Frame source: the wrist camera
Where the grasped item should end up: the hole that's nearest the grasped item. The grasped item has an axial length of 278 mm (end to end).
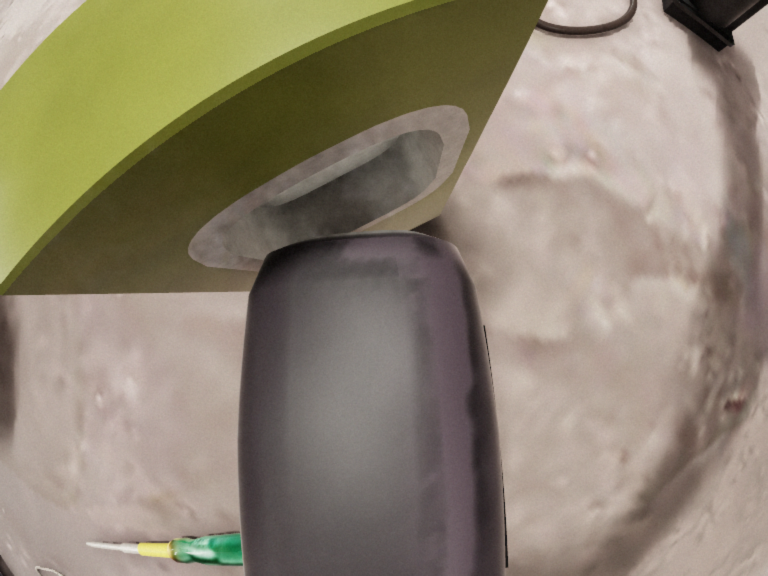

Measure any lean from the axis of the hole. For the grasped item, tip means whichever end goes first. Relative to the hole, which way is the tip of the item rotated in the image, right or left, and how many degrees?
Right, 23.9 degrees

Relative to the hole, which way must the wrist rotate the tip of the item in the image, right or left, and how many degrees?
Left, 23.9 degrees

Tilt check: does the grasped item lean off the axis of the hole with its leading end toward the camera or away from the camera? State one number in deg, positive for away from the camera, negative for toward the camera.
12.3

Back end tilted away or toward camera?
toward

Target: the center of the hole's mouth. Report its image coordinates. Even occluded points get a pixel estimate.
[344, 209]

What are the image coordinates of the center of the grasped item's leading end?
[369, 260]

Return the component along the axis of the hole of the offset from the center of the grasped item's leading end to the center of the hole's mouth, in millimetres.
13 mm

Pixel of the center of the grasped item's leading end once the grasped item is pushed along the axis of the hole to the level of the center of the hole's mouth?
[343, 209]
